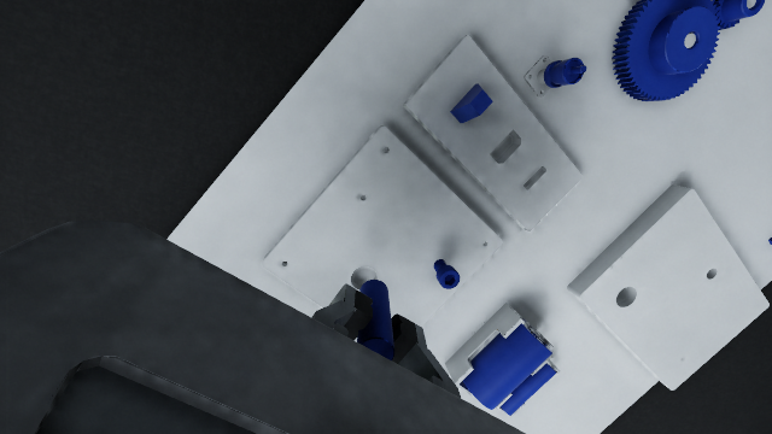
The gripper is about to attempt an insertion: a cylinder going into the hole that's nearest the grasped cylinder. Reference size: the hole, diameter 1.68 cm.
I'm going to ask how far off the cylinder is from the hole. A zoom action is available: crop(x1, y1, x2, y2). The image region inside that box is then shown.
crop(270, 230, 440, 400)
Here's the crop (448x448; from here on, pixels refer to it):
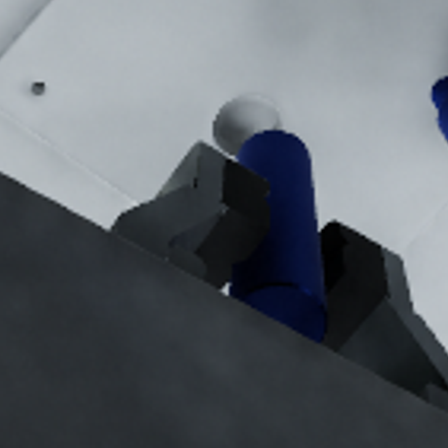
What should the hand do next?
Tilt the cylinder's back end 7° right, pivoting on its leading end. Move the cylinder 3.8 mm left and 4.3 mm farther from the camera. Then slide it straight in.
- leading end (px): (273, 162)
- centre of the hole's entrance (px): (248, 127)
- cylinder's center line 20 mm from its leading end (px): (275, 217)
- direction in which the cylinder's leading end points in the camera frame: [-0.05, -0.30, 0.95]
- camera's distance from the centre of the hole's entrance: 20.9 cm
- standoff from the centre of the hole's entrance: 25.5 mm
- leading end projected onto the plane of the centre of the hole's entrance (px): (259, 108)
